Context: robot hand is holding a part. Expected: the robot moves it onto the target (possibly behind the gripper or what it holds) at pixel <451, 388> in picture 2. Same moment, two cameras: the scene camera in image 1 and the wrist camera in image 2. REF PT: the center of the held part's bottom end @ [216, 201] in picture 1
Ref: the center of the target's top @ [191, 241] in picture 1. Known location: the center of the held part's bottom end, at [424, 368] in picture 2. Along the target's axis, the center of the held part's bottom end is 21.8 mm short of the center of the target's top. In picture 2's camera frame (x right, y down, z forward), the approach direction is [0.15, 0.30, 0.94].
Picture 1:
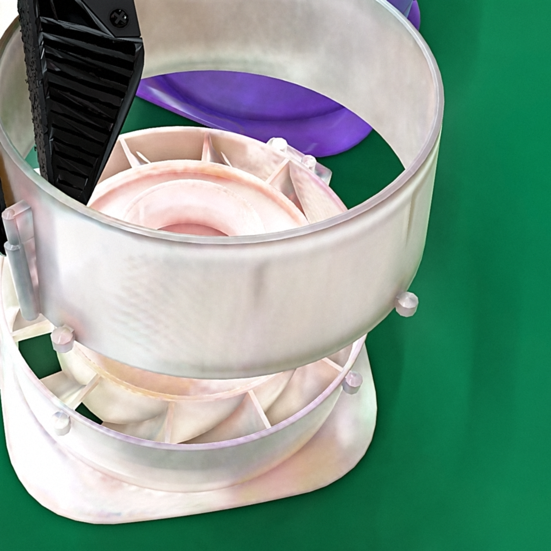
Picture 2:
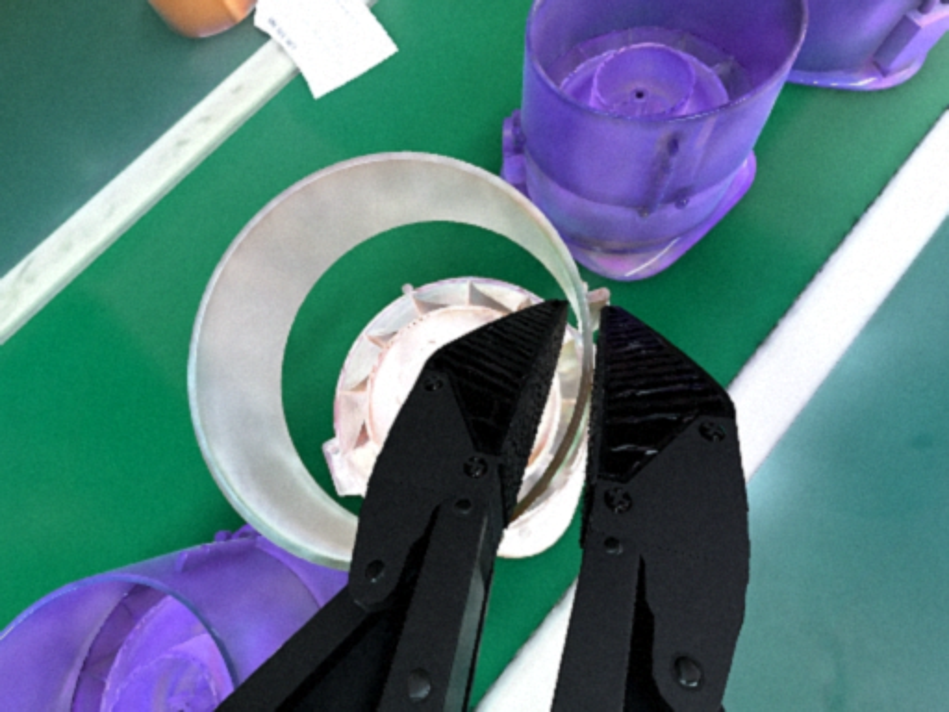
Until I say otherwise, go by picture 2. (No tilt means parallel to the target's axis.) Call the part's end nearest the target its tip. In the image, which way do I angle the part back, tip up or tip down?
Tip down

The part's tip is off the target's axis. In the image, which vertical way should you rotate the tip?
Down

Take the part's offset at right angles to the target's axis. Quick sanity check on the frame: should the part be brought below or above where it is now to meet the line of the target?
Below

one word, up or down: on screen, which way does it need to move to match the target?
down

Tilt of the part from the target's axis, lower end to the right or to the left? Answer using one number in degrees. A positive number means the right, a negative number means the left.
1.3

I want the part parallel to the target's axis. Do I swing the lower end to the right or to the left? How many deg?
1.3° left

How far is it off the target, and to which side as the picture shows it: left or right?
6 mm to the left

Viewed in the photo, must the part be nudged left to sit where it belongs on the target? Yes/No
No
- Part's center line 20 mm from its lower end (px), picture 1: [218, 153]
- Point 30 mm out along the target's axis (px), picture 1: [195, 185]
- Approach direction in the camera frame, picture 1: [-0.12, 0.51, 0.85]
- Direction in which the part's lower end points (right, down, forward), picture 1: [-0.07, 0.62, 0.78]
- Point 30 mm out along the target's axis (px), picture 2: [434, 369]
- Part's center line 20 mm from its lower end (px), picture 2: [407, 361]
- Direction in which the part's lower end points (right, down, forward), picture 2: [0.18, 0.16, 0.97]
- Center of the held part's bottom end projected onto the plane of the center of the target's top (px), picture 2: [437, 382]
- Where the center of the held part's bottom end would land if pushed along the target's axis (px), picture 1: [212, 241]

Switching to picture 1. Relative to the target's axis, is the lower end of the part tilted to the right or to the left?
Right

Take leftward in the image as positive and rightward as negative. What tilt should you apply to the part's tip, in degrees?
3.1°
